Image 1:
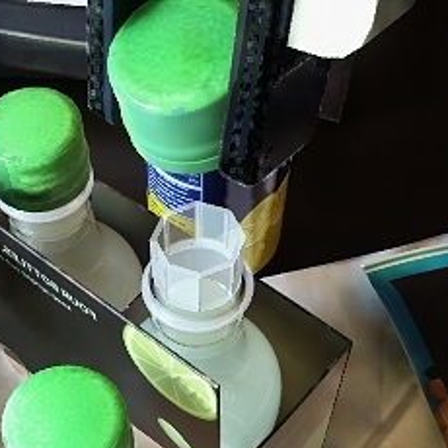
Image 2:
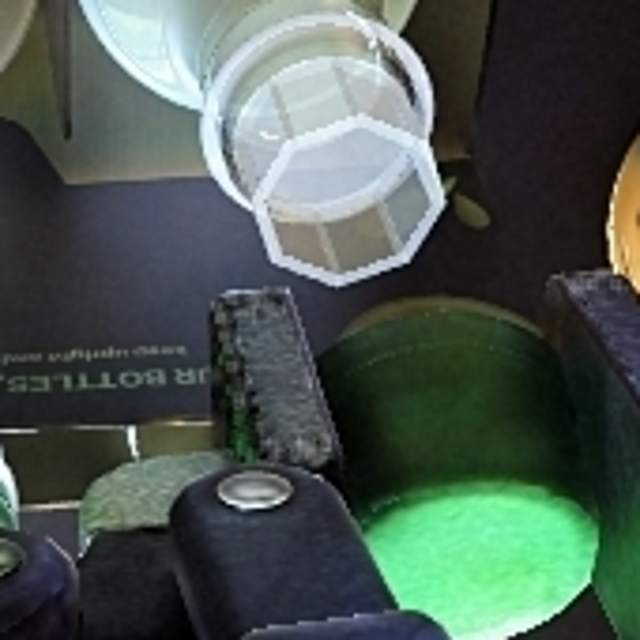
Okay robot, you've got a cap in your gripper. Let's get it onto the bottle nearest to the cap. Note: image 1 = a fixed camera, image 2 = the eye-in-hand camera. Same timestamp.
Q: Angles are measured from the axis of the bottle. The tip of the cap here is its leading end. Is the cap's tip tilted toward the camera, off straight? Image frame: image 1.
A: No.
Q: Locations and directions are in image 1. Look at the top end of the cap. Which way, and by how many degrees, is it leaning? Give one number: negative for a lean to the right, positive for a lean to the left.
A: +10°
